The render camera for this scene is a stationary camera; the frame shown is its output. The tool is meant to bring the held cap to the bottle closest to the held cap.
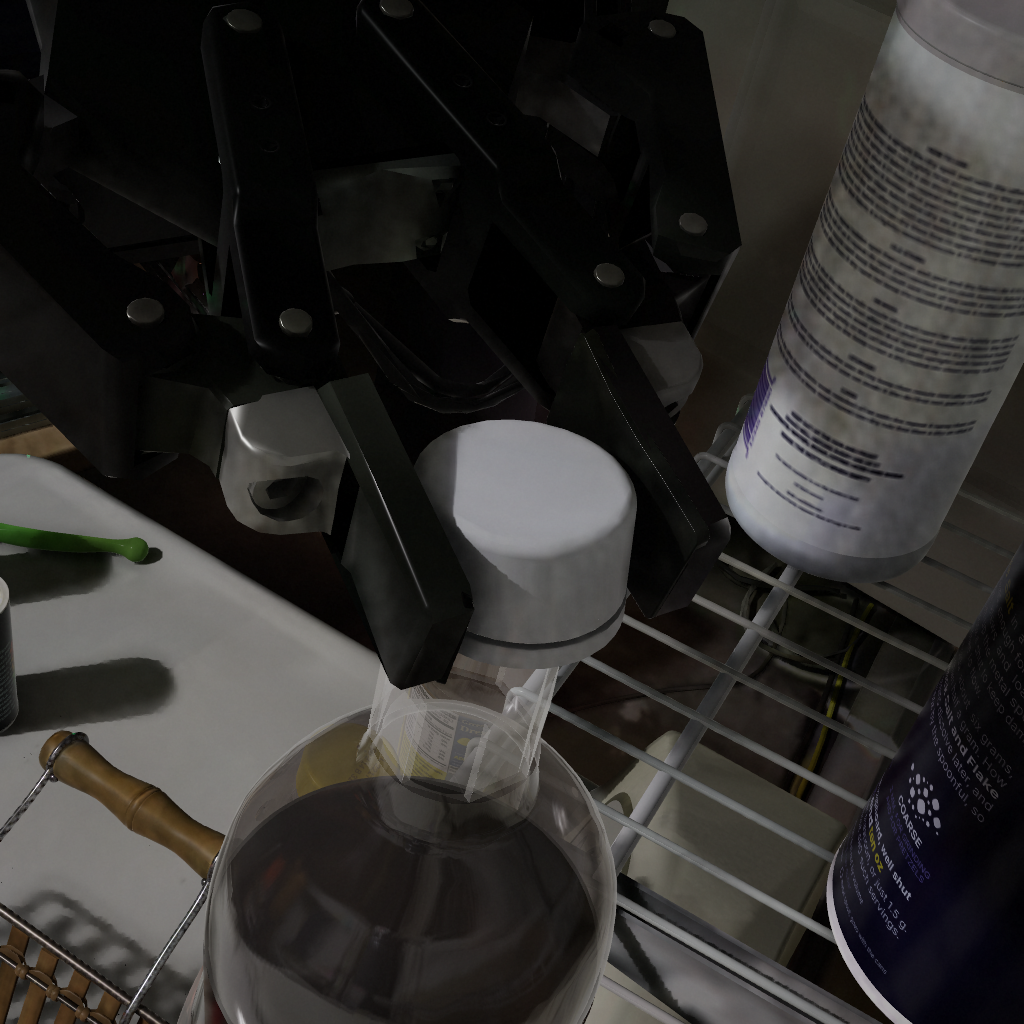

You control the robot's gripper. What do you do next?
Tilt the held cap's rear end 5.4° right and 5.0° to the near side, pivoting on its lower end. Move the held cap 3 mm left and 4 mm to the near side. Then push it straight on.

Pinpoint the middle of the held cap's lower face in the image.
[513, 594]

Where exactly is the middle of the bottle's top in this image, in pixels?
[473, 655]

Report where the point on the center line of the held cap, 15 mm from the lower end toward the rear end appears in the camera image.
[524, 509]

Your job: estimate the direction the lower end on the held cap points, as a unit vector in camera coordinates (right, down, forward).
[-0.10, 0.80, 0.59]

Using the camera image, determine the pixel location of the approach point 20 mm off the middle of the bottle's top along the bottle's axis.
[497, 557]

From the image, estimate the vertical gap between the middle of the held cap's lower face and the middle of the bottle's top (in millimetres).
10

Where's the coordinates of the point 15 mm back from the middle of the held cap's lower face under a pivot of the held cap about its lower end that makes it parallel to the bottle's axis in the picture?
[533, 517]

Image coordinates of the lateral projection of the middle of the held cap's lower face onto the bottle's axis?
[484, 608]

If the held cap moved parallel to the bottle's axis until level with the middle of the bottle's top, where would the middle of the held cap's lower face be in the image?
[501, 641]
